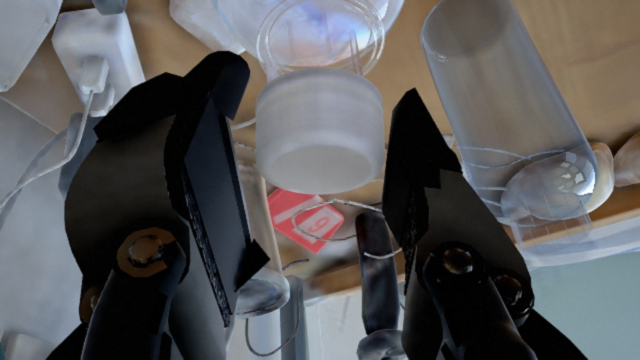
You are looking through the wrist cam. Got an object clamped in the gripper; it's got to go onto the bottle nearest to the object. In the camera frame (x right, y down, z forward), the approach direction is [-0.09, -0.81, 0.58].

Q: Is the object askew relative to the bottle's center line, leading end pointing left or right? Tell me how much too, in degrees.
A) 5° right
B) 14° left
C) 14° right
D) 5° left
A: A

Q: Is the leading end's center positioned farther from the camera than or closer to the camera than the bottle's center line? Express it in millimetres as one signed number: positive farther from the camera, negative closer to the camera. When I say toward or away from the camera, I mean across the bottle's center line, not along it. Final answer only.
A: -0.1

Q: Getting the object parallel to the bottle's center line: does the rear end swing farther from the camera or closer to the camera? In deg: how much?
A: closer, 10°

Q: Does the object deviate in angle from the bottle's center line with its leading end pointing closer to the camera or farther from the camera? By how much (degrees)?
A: closer, 10°

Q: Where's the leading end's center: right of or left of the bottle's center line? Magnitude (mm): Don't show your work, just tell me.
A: right, 0.1 mm

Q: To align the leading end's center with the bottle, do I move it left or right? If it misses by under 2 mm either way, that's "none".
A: none
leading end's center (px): (319, 105)
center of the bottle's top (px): (316, 88)
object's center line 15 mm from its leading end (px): (320, 161)
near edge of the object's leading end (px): (313, 66)
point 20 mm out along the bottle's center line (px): (324, 152)
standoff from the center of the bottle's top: 5.8 mm
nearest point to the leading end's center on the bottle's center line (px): (318, 105)
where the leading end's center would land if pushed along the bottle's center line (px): (316, 88)
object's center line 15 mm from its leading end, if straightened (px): (325, 154)
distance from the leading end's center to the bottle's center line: 0.1 mm
